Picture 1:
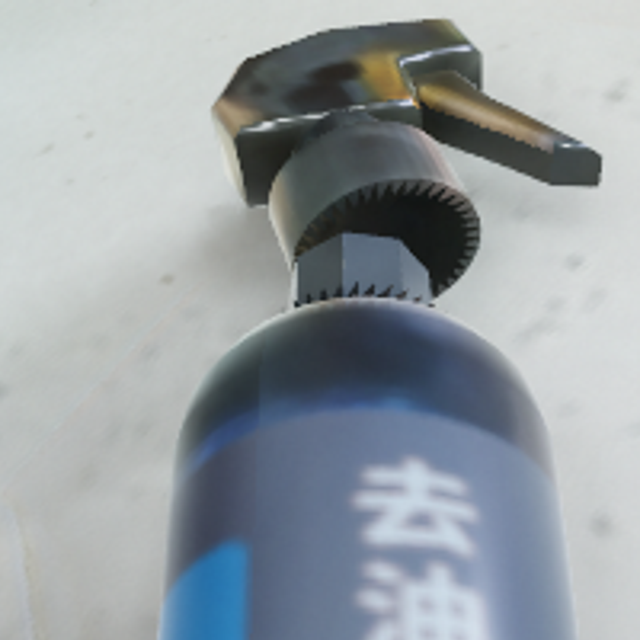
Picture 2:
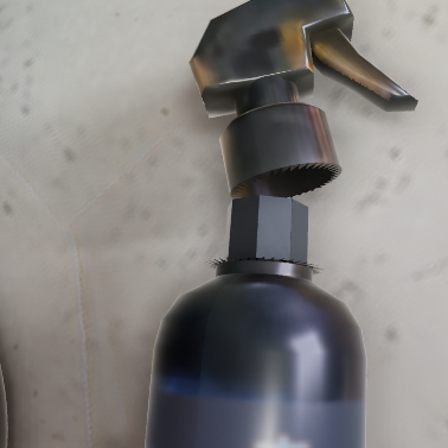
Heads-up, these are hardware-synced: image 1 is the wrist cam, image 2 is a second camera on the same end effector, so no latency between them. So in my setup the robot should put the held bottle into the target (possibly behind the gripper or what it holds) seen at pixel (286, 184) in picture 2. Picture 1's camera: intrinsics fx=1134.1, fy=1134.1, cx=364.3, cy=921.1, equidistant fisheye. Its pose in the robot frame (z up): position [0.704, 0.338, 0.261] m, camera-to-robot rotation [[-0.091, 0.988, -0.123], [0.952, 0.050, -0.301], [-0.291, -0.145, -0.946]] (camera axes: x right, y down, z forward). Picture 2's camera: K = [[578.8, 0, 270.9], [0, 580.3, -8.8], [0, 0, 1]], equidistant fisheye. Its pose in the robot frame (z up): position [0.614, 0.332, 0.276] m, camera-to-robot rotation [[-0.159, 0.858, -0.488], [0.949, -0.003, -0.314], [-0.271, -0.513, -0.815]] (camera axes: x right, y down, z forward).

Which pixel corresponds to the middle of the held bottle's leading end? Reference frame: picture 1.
(358, 283)
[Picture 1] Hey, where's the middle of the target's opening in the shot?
(388, 253)
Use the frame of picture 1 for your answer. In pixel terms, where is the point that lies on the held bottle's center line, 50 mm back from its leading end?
(365, 550)
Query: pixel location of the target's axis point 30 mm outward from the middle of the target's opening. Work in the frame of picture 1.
(450, 392)
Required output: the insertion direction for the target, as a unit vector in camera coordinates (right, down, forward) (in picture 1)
[-0.27, -0.93, 0.23]
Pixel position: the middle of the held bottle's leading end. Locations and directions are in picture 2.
(267, 207)
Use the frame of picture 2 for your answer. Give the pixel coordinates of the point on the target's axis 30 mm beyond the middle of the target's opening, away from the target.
(313, 296)
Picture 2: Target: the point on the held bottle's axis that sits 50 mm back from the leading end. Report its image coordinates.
(257, 403)
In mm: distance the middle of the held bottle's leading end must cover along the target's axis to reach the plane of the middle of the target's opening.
5.0 mm
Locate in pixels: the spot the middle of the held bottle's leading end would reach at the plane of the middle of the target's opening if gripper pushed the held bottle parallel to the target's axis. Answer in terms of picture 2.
(263, 189)
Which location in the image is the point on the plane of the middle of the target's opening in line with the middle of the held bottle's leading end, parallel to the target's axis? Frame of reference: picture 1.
(349, 261)
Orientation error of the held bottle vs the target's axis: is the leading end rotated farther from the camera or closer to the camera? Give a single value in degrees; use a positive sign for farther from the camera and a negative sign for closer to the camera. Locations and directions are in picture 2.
4
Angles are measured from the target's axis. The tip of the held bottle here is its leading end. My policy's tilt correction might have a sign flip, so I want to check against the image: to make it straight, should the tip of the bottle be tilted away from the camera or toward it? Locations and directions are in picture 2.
The tip should be tilted toward the camera.
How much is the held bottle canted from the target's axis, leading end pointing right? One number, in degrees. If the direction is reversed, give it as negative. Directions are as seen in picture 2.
14
